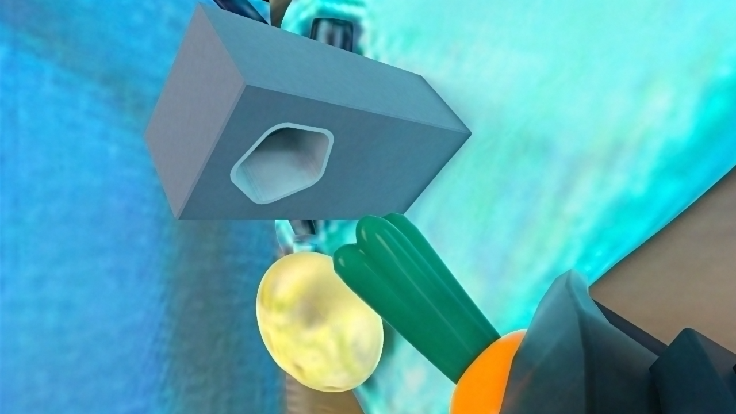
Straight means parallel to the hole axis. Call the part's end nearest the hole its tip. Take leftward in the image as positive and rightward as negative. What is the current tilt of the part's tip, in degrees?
11.5°

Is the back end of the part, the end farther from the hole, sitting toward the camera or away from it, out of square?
Toward the camera

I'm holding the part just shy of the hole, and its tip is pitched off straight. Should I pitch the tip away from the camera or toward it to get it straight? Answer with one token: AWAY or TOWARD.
TOWARD

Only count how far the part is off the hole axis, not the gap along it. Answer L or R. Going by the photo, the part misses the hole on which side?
R
